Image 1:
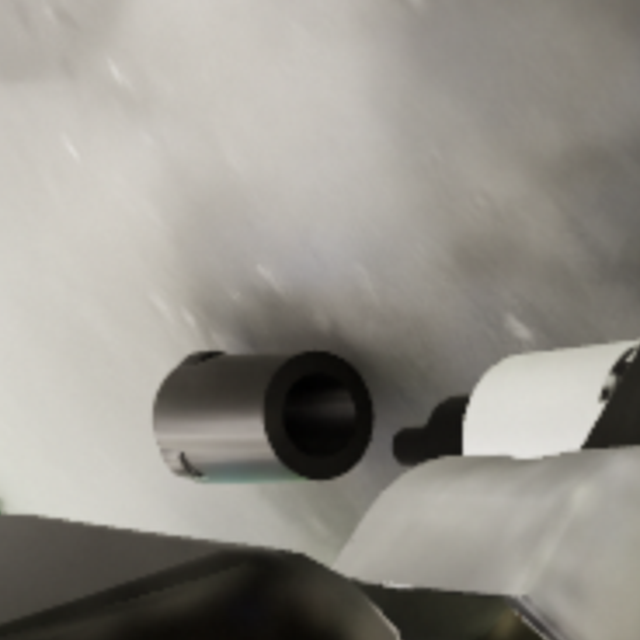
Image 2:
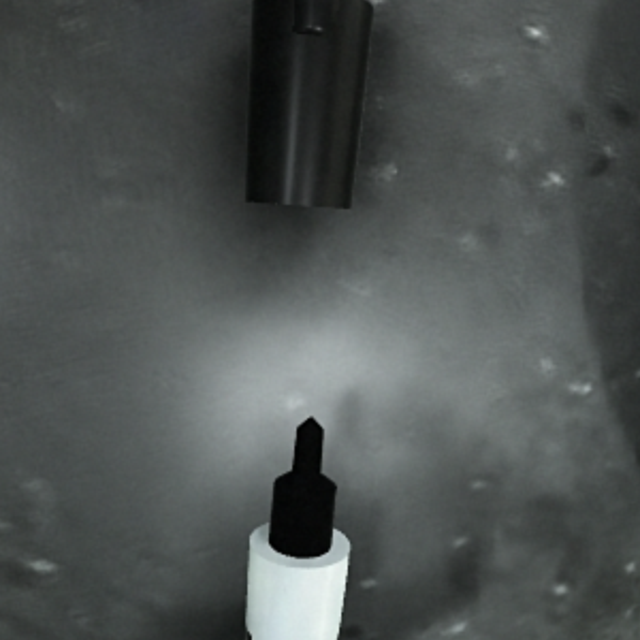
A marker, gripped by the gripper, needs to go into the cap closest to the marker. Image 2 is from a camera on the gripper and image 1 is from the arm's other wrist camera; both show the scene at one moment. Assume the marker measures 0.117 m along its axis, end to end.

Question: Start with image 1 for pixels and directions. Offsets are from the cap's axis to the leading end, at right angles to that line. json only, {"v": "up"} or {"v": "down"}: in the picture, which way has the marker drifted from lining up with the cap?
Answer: {"v": "down"}
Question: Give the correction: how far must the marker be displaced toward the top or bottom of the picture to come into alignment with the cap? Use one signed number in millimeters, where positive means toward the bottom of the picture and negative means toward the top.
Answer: -3.8 mm
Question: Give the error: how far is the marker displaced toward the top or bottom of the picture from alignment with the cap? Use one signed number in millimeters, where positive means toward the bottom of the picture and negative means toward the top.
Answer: +3.8 mm
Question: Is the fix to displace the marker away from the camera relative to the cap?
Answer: Yes
